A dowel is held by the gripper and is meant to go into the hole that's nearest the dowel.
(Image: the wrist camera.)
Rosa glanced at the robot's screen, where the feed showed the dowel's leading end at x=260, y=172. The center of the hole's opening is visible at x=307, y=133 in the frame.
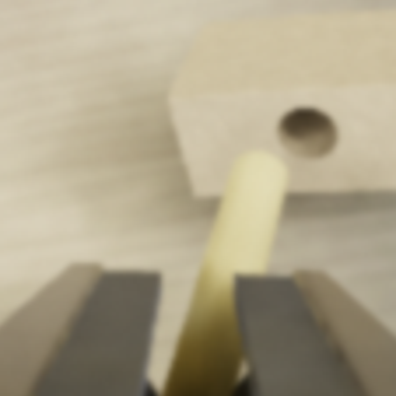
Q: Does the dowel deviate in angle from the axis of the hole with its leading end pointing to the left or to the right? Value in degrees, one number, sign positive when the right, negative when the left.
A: 0
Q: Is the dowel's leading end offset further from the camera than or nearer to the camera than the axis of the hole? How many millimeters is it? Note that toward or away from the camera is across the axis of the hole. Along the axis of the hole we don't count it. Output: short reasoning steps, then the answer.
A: Leading end at x=260, y=172, hole at x=307, y=133
Gap along the axis ≈ 21.4 mm
Pushed straight in, it lands at x=278, y=107
Its miss has a component of 18.5 px nearer to the camera
Scale that way ≈ 4.55 px/mm
Offset = 18.5 / 4.55 = 4.1 mm
So: 4.1 mm nearer
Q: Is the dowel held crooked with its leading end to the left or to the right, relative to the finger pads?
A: right
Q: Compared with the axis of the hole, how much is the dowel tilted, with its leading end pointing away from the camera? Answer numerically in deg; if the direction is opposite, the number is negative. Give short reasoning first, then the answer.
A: If it were straight, the dowel would be seen about 36° from end-on
It's seen about 39° from end-on
Its rear end leans 39 - 36 = 3° further from the camera, so its leading end points nearer to the camera
So: -3
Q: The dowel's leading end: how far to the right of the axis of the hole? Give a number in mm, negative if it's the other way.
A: -6.3
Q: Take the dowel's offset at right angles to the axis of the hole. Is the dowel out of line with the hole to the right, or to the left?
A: left
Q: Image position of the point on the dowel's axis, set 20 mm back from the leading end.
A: x=237, y=253
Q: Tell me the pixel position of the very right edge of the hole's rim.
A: x=337, y=141
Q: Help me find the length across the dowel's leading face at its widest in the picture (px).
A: 57
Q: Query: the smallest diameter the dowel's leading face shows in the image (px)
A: 43
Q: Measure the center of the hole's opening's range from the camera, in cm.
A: 17.7 cm
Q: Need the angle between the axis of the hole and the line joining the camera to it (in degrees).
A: 33
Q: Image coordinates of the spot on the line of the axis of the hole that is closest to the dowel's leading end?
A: x=292, y=200
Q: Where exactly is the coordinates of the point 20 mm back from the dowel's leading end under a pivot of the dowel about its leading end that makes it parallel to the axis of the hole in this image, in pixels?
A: x=239, y=246
